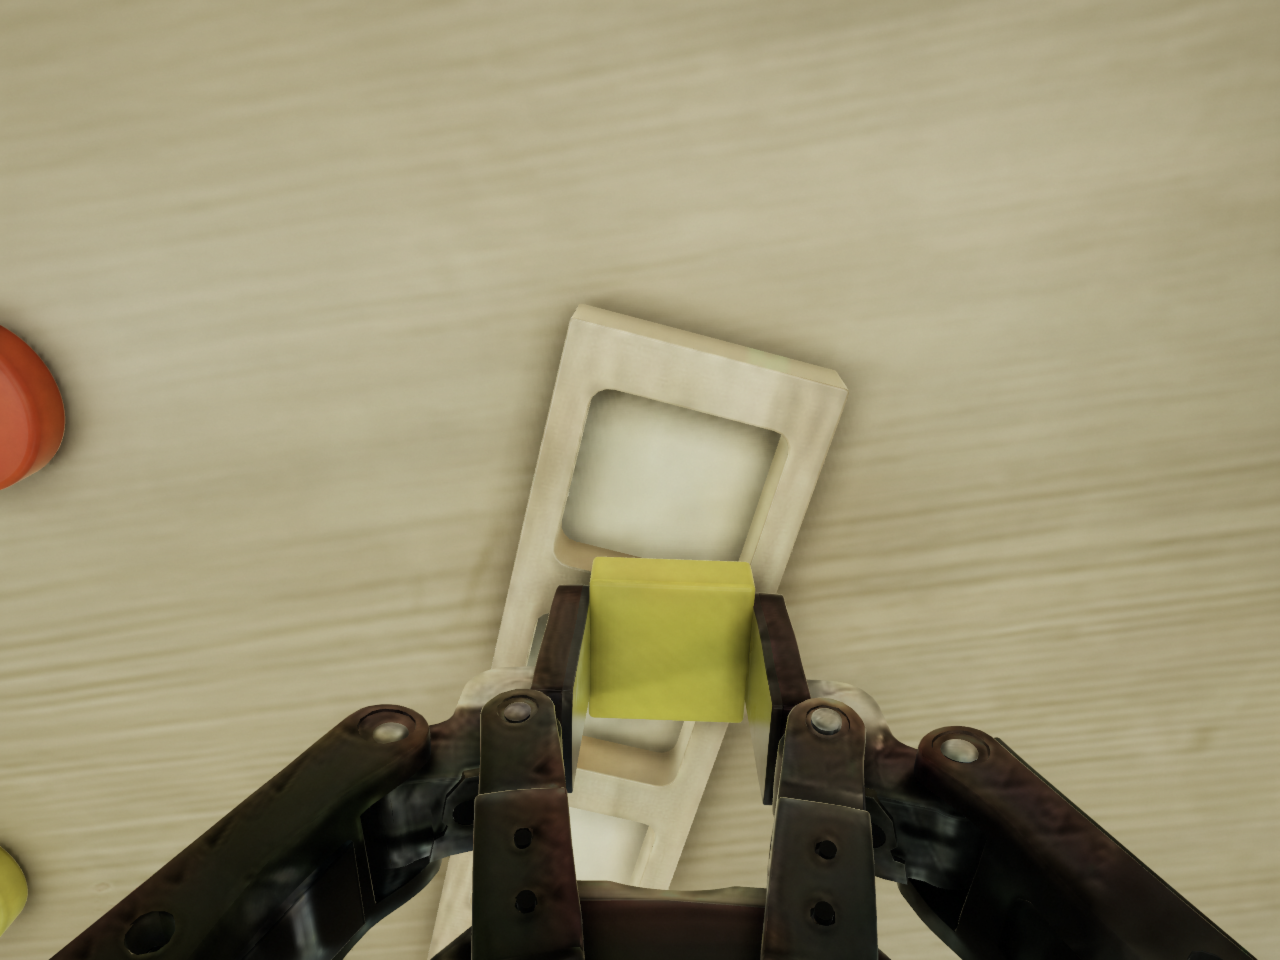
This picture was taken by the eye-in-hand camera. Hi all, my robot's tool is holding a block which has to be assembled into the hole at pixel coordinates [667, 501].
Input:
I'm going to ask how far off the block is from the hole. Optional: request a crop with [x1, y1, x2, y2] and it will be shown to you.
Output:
[280, 210, 1030, 960]
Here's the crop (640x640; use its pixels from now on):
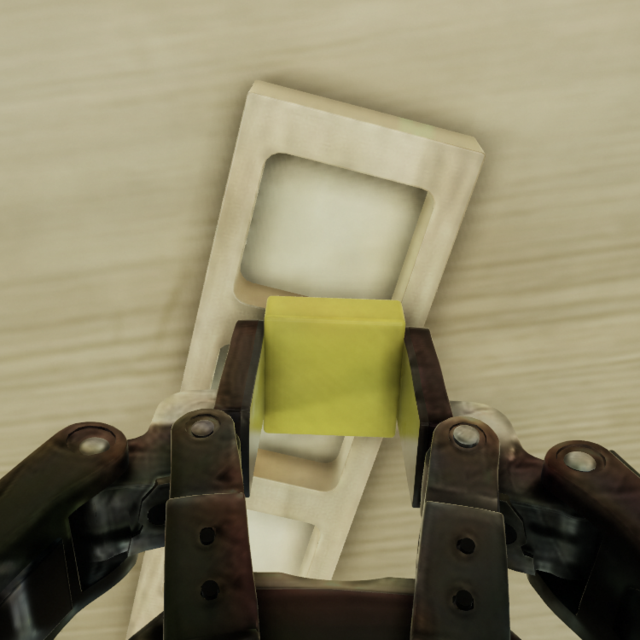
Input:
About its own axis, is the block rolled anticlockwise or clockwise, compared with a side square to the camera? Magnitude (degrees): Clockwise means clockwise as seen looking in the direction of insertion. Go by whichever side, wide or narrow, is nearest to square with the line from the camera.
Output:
3.5° clockwise
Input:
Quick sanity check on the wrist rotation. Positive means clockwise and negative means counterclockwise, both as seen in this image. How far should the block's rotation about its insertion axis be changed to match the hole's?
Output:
12.8°
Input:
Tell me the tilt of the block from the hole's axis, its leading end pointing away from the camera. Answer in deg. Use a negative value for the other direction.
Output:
+0.1
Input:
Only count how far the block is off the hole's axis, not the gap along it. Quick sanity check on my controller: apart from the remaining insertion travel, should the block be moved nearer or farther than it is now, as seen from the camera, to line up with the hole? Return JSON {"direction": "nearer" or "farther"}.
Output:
{"direction": "nearer"}
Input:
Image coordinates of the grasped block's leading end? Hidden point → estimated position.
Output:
[331, 354]
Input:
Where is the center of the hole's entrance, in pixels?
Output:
[330, 248]
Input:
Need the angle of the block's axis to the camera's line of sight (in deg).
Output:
31.9
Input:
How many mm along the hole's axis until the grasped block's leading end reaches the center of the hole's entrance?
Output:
3.2 mm
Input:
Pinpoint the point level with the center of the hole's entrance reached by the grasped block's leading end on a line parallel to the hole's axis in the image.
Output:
[331, 347]
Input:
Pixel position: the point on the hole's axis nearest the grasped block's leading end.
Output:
[330, 254]
